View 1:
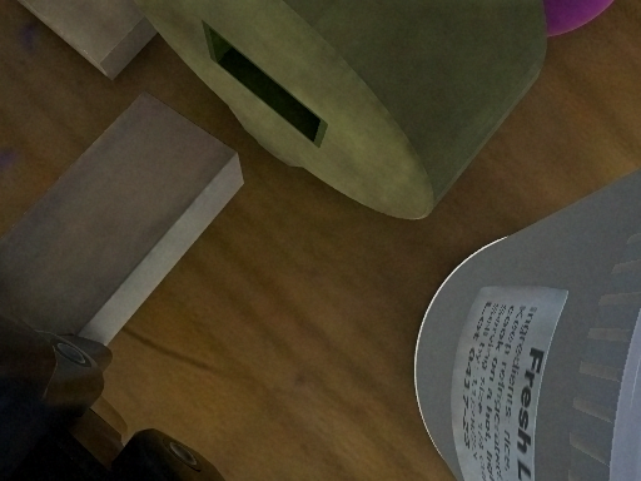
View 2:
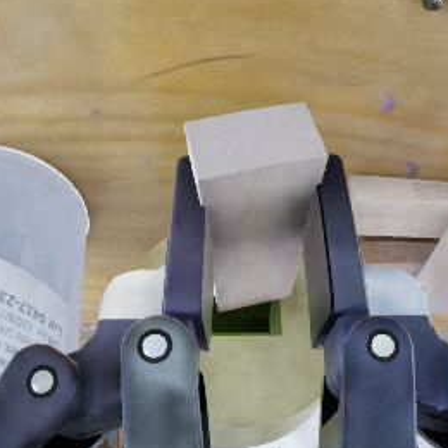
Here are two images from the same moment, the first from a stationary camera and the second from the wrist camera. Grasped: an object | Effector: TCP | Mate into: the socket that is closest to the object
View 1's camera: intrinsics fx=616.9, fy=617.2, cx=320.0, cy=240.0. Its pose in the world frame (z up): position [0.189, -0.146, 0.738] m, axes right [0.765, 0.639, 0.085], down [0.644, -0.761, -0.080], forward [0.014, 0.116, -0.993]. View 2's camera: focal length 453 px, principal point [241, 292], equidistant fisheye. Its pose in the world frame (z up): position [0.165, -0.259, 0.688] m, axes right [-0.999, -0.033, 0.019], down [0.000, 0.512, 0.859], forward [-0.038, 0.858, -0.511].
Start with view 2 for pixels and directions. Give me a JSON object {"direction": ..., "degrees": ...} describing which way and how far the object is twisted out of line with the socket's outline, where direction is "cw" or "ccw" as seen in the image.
{"direction": "ccw", "degrees": 12.4}
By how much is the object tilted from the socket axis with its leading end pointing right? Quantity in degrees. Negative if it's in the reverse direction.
1.0
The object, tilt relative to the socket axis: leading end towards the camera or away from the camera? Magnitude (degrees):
Away, 10.8 degrees
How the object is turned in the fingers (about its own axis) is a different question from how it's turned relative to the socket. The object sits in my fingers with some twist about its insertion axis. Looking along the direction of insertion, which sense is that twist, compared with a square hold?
Counterclockwise
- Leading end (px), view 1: [196, 137]
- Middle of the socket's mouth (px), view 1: [265, 89]
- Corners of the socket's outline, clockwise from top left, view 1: [208, 27], [320, 119], [313, 142], [216, 62]
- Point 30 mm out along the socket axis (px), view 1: [173, 195]
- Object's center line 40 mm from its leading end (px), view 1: [62, 285]
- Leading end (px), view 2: [249, 285]
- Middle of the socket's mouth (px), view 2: [236, 309]
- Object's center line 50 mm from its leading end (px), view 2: [252, 208]
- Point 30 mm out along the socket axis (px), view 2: [237, 263]
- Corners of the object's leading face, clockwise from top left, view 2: [209, 273], [278, 258], [290, 296], [218, 312]
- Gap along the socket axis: 17.6 mm
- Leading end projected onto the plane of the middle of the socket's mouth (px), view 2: [247, 310]
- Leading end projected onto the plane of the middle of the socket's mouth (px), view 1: [250, 76]
